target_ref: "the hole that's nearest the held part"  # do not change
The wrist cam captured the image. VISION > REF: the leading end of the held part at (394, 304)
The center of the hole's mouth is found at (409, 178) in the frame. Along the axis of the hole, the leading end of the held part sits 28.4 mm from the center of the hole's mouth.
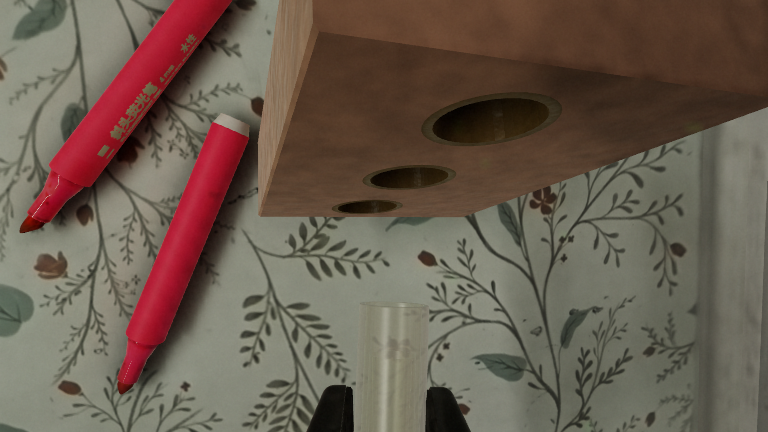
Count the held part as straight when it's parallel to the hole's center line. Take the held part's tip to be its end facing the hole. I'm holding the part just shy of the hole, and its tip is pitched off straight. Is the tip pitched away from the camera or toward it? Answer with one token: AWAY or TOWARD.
TOWARD

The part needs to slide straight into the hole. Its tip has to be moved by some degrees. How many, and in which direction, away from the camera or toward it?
2 degrees, away from the camera.
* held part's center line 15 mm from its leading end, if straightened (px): (398, 376)

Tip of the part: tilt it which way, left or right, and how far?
6° to the left

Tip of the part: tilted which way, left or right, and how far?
6° to the right
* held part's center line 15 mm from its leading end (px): (391, 376)

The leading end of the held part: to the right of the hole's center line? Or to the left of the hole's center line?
left
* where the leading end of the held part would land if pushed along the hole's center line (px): (386, 177)

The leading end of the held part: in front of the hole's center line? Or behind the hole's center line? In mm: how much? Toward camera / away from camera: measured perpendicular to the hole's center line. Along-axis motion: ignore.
3 mm in front
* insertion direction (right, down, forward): [-0.06, -0.98, 0.17]
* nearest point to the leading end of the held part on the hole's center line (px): (417, 302)
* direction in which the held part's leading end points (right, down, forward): [0.04, -0.99, 0.13]
